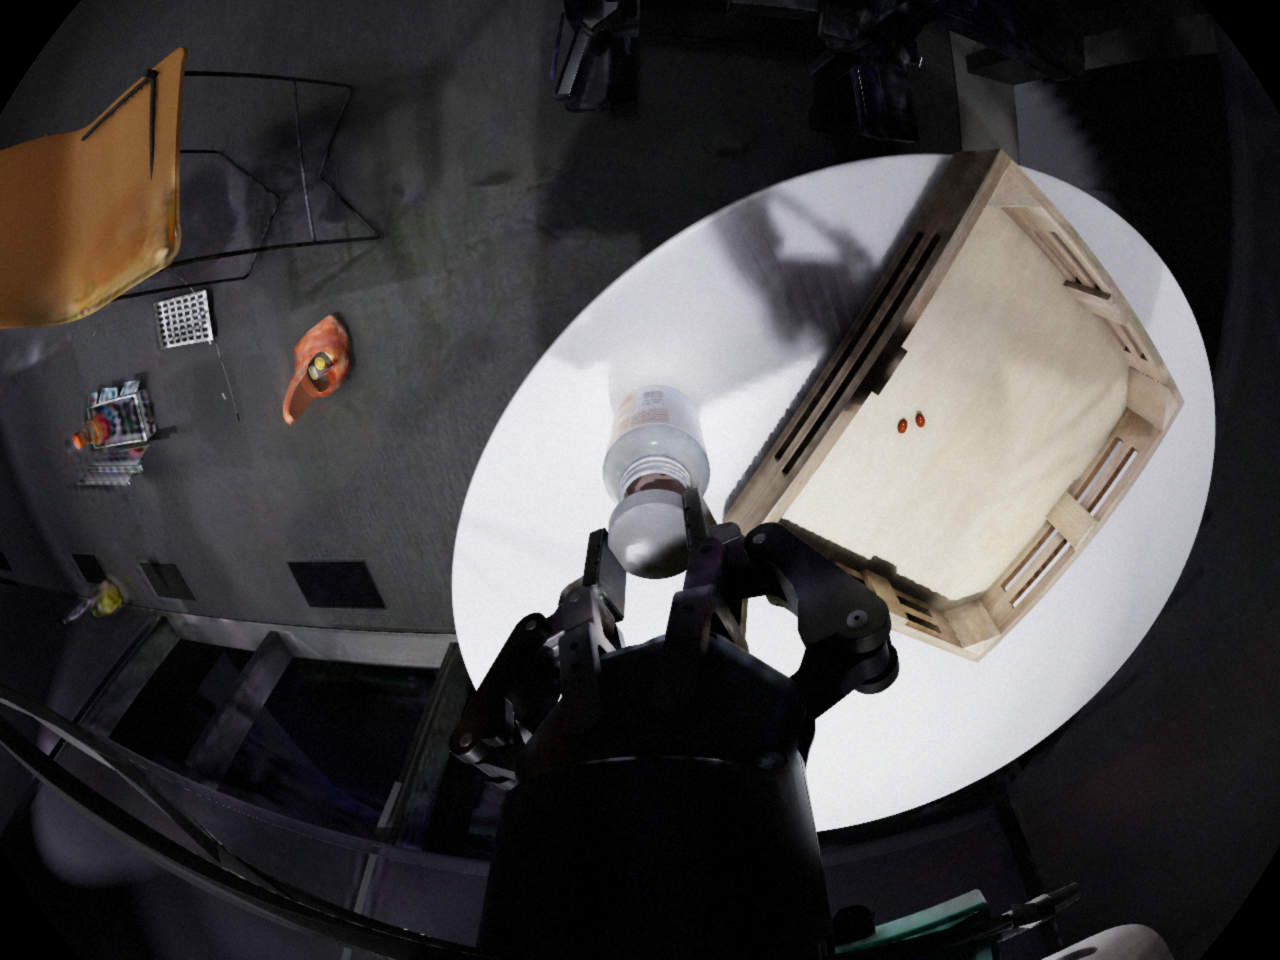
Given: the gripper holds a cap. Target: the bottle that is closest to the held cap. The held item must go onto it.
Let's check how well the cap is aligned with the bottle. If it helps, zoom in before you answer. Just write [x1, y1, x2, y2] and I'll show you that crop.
[570, 440, 730, 600]
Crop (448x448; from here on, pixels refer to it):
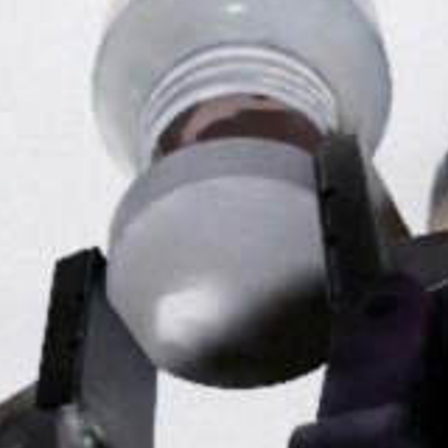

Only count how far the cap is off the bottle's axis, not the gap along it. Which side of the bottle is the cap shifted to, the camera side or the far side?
The camera side, 3 mm.

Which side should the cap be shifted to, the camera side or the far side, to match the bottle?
The far side, 3 mm.

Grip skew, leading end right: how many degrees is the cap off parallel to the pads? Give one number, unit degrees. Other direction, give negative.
0
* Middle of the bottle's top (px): [241, 173]
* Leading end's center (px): [239, 247]
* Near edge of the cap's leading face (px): [239, 136]
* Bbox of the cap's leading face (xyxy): [108, 136, 369, 347]
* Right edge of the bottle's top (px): [344, 173]
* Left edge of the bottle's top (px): [139, 172]
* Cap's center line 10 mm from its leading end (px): [240, 287]
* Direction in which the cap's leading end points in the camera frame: [0.01, -0.51, 0.86]
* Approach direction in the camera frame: [0.03, -0.49, 0.87]
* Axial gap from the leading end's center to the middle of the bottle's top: 27 mm
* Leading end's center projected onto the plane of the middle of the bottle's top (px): [239, 156]
